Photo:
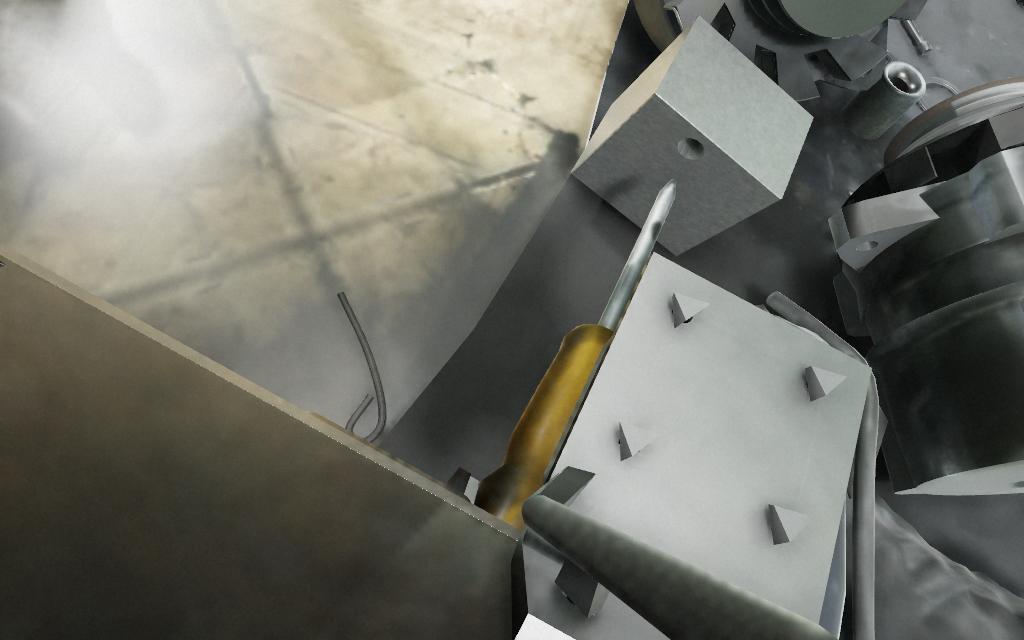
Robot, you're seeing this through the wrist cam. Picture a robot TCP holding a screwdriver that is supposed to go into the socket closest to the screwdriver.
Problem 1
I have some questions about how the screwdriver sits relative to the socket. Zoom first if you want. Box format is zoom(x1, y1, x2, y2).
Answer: zoom(580, 120, 740, 280)
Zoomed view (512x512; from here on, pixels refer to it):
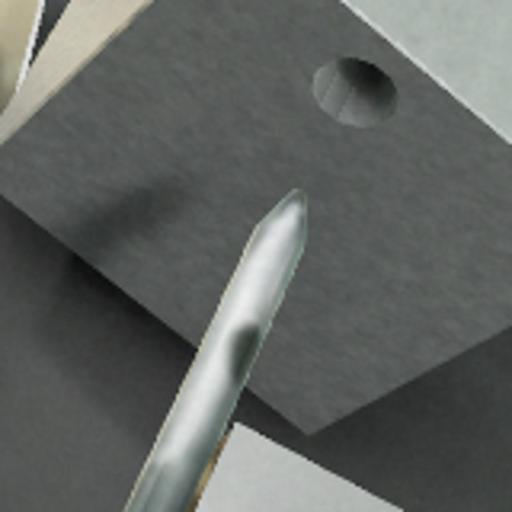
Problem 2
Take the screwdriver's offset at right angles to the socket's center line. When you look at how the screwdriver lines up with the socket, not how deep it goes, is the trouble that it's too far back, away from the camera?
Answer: No
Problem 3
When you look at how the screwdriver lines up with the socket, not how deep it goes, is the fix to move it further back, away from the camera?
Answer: Yes
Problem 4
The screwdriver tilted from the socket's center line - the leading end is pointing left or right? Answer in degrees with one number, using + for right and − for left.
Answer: -1.5
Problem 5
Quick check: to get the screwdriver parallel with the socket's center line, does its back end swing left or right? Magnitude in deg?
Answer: Left, 1.5°
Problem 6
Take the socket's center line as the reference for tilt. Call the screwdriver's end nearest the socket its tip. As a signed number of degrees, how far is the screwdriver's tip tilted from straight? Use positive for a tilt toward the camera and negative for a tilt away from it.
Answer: -9.0°
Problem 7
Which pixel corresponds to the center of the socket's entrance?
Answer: (354, 93)
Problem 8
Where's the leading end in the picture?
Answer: (299, 195)
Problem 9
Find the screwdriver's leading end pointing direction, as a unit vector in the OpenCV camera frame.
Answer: [0.41, -0.72, 0.56]
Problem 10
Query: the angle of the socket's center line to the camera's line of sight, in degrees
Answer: 44.8°
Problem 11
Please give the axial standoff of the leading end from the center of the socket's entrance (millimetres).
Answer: 21.3 mm
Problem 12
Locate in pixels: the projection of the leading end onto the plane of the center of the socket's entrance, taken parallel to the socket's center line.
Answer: (357, 79)
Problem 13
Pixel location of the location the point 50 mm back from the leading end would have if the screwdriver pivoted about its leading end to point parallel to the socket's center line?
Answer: (145, 503)
